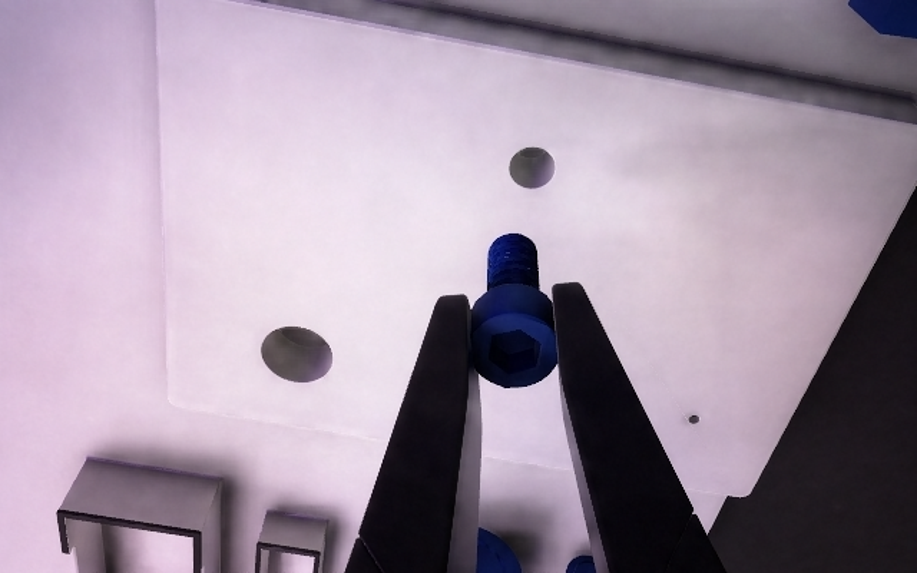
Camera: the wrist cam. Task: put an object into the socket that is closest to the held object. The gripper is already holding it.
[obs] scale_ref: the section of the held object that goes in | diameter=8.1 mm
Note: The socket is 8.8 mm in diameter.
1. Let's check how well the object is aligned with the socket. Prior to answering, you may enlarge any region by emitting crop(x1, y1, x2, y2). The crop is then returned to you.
crop(360, 80, 710, 430)
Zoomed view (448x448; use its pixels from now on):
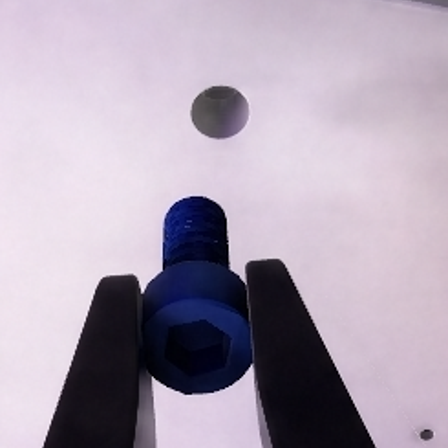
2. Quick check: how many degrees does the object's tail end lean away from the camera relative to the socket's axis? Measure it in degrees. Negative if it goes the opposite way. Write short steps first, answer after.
If it were straight, the object would be seen about 32° from end-on
It's seen about 28° from end-on
Its tail end leans 32 - 28 = 4° toward the camera, so its leading end points away from the camera
Answer: -4
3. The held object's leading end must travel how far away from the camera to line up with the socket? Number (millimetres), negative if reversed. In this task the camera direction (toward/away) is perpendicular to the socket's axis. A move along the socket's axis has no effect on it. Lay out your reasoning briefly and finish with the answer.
Leading end at [195, 222], socket at [220, 112]
Gap along the axis ≈ 35.7 mm
Pushed straight in, it lands at [195, 99]
Its miss has a component of 14.7 px toward the camera
Scale that way ≈ 5.83 px/mm
Offset = 14.7 / 5.83 = 2.5 mm
Answer: 2.5
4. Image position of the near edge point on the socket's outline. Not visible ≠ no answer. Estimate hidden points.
[220, 86]
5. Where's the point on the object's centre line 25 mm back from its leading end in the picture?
[197, 330]
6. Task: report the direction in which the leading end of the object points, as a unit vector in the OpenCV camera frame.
[0.05, -0.51, 0.86]
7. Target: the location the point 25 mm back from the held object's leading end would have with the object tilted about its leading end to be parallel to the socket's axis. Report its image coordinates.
[195, 343]
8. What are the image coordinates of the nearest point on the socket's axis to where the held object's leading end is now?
[225, 237]
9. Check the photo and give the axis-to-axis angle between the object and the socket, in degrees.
4°
